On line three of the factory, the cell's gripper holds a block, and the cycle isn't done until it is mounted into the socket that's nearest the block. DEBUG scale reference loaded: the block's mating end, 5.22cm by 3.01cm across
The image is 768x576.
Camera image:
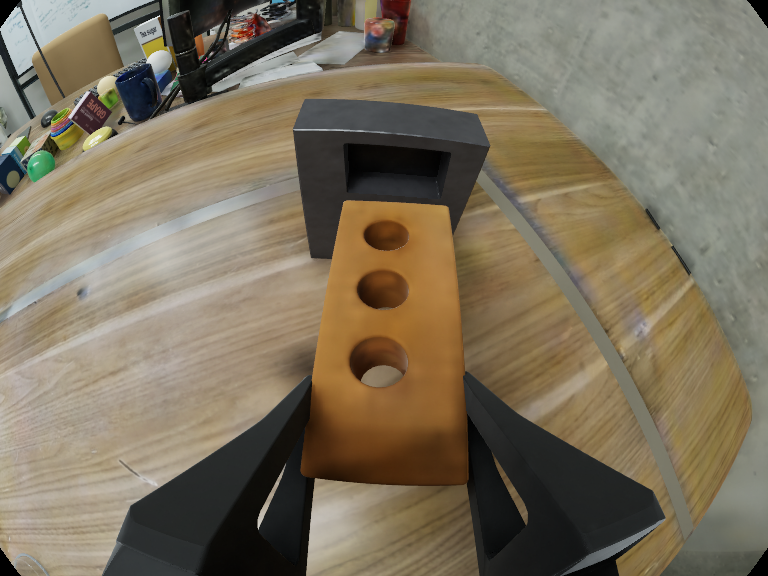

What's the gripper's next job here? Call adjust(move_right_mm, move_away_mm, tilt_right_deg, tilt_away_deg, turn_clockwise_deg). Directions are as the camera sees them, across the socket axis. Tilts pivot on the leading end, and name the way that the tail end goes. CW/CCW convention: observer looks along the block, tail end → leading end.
adjust(0.7, -8.9, 3, 5, 5)
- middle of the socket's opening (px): [396, 172]
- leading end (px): [396, 223]
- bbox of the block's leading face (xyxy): [344, 199, 452, 246]
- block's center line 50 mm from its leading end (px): [393, 309]
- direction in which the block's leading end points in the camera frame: [0.06, -0.82, 0.56]
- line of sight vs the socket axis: 40°
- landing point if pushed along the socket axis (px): [395, 184]
